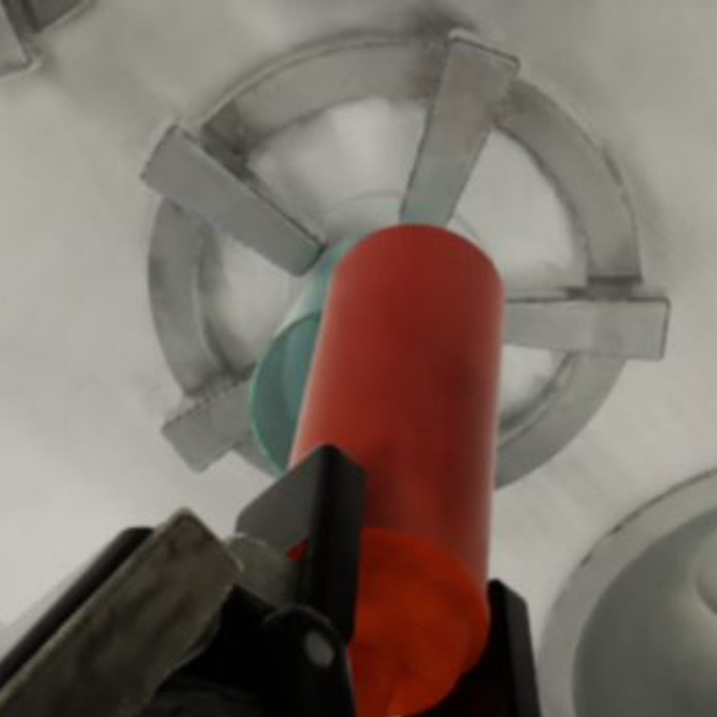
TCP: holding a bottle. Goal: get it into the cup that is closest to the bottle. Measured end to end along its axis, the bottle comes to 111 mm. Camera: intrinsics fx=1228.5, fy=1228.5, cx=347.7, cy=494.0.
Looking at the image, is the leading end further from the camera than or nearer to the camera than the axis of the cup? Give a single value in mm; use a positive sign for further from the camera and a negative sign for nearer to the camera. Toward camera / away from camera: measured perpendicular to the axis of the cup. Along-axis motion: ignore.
-31.4
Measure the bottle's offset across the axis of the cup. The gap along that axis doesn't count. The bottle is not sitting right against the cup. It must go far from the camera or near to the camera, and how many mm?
Far from the camera, by 31.4 mm.
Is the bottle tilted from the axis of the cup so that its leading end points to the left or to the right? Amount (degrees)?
0°
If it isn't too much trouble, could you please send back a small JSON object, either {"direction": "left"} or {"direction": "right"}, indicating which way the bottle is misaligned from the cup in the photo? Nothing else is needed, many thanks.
{"direction": "right"}
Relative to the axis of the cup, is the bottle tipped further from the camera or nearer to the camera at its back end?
further
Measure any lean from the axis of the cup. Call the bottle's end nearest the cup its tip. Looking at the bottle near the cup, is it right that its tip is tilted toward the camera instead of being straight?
Yes
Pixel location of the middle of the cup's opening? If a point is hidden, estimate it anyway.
[359, 411]
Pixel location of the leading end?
[416, 298]
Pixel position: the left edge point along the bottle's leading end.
[329, 284]
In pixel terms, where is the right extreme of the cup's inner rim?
[467, 428]
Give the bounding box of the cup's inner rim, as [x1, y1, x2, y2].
[254, 310, 467, 504]
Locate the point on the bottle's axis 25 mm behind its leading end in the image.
[405, 376]
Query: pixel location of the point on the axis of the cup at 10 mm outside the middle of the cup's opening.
[355, 432]
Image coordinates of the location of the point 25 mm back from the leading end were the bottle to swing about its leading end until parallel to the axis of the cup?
[410, 349]
